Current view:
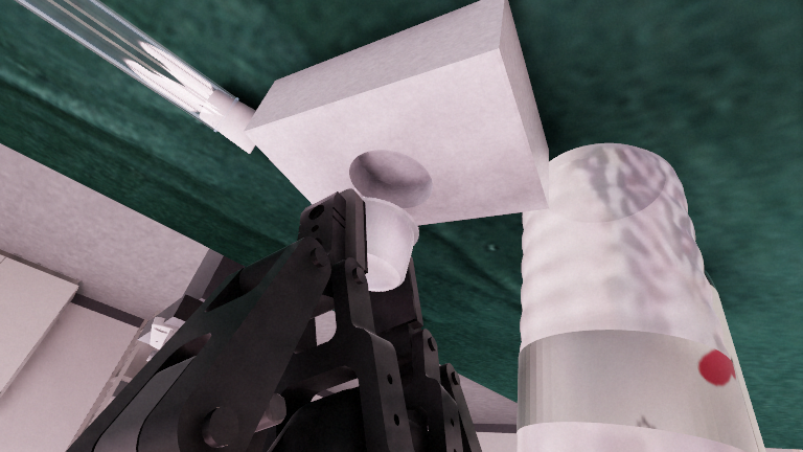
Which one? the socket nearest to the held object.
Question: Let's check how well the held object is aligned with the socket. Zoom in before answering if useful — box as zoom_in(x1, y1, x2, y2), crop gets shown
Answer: zoom_in(290, 130, 460, 300)
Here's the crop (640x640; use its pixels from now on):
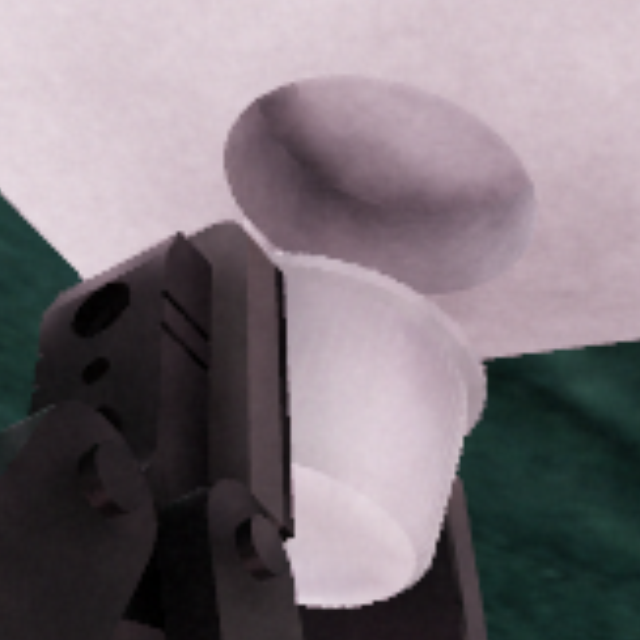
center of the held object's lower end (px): [328, 359]
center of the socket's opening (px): [379, 194]
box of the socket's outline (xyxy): [224, 75, 537, 295]
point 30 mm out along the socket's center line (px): [314, 415]
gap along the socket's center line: 19.3 mm
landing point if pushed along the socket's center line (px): [368, 224]
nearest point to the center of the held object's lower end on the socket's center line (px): [339, 331]
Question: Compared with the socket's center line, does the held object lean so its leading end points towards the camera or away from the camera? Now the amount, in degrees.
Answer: 1° away
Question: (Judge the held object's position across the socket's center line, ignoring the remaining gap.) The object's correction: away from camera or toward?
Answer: Toward the camera.
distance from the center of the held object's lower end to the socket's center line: 5.8 mm
